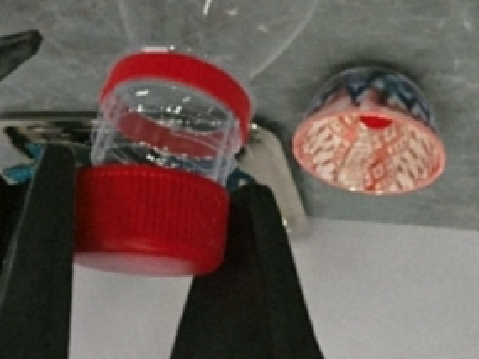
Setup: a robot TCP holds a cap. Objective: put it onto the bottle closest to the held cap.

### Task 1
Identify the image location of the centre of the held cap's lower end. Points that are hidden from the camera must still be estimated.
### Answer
(144,192)

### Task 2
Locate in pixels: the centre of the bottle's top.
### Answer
(155,177)

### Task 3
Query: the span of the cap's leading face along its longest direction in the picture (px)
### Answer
168

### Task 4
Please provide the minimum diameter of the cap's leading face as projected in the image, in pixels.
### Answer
48

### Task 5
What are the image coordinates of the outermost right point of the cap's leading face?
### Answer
(226,200)

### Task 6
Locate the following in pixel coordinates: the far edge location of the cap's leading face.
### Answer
(138,212)

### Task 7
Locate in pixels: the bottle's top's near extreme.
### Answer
(164,148)

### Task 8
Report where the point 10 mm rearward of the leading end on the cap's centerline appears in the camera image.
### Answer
(140,249)

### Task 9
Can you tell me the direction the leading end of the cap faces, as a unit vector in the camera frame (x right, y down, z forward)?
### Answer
[0.09, -0.96, 0.26]

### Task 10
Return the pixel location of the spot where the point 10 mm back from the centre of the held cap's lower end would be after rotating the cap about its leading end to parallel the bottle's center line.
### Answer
(128,246)

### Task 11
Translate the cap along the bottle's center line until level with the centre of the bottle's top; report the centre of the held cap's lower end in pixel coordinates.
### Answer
(151,171)

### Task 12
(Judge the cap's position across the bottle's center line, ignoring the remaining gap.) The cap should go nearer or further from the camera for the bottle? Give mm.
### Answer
Further, 1.9 mm.

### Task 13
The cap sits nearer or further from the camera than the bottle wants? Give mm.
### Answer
Nearer, 1.9 mm.

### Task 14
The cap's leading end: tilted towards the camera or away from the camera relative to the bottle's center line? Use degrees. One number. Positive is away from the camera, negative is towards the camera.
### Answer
-4

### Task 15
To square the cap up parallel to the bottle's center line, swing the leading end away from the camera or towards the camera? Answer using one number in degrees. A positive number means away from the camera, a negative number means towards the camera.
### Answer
4

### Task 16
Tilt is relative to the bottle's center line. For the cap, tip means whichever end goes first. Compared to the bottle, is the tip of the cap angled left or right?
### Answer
Left.
